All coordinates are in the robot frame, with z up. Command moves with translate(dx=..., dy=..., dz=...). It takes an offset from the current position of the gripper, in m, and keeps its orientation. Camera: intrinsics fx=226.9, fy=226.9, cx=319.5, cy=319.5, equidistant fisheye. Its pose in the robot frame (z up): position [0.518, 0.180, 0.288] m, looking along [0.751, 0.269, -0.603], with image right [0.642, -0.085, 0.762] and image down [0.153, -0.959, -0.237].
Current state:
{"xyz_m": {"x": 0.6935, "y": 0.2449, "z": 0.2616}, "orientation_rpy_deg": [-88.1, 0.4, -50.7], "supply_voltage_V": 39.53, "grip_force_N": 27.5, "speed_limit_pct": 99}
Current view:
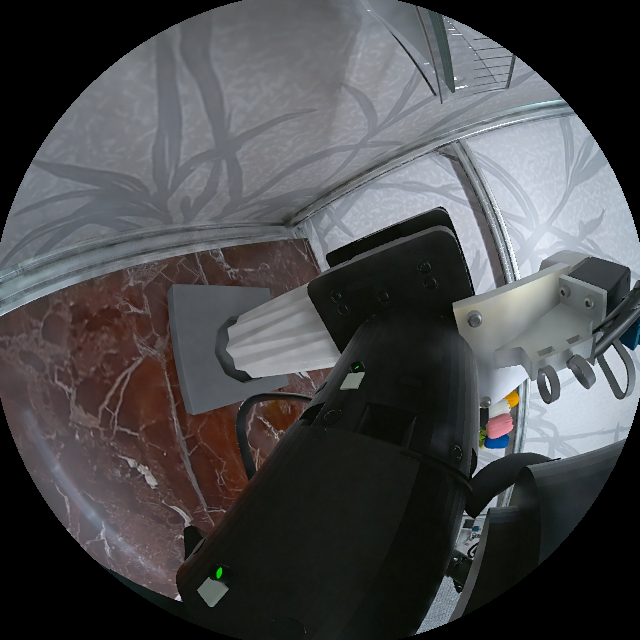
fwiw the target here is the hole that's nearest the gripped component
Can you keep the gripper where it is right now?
translate(dx=0.0000, dy=0.0000, dz=0.0000)
